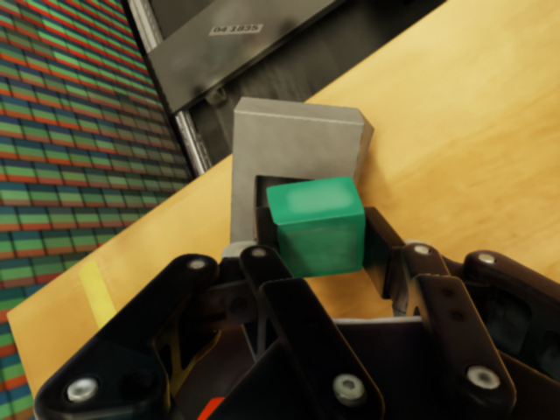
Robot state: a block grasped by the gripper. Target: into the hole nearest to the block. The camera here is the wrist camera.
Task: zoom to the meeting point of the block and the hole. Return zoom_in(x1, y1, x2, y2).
zoom_in(210, 70, 430, 290)
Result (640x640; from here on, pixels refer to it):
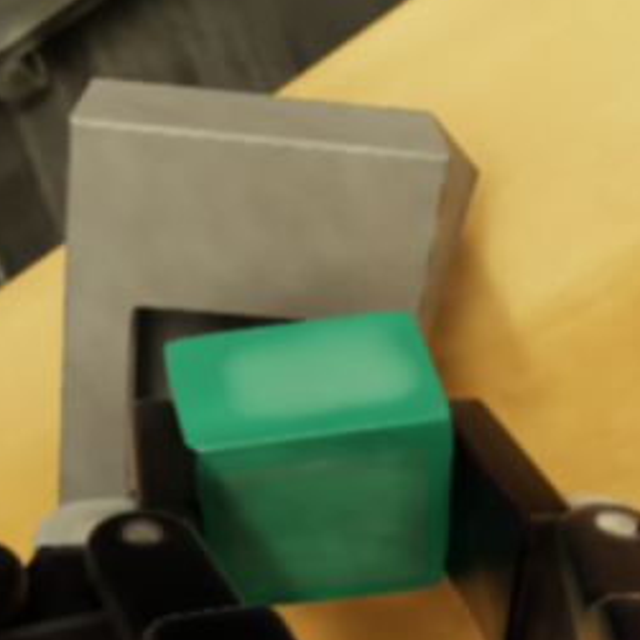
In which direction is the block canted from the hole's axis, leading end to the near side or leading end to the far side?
Near side
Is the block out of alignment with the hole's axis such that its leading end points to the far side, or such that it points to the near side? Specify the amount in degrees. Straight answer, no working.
Near side, 12.9 degrees
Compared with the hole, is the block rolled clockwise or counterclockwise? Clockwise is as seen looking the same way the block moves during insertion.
Counterclockwise
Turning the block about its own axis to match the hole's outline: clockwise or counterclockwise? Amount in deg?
Clockwise, 10.5 degrees
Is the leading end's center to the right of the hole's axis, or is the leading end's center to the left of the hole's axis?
Right
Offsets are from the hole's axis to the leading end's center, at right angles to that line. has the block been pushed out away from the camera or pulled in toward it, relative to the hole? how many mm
pulled in toward the camera, 12 mm
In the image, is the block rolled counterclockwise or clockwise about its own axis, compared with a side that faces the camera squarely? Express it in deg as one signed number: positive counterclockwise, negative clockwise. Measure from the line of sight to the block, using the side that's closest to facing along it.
-5.5
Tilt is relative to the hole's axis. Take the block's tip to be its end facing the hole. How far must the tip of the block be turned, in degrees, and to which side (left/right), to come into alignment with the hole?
7.1 degrees, right
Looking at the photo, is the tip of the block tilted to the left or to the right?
To the left.
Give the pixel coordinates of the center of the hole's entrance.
x=239, y=412
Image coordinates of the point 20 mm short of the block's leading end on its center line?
x=310, y=505
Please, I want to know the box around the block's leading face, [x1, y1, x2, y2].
[161, 305, 411, 500]
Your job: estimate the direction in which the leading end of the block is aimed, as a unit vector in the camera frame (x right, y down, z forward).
[-0.07, -0.66, 0.75]
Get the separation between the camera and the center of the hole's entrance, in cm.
19.9 cm
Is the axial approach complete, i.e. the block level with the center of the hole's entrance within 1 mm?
No
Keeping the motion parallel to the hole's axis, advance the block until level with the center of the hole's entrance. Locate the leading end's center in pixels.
x=290, y=348
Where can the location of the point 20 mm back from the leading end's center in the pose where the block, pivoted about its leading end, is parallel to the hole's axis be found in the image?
x=293, y=480
